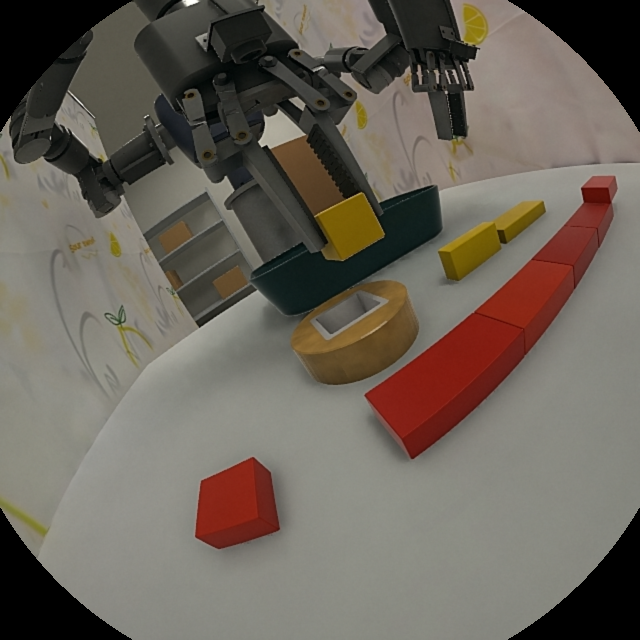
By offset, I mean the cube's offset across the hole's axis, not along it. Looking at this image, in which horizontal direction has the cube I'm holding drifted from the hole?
To the right.
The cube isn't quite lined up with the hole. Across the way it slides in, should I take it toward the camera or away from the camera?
toward
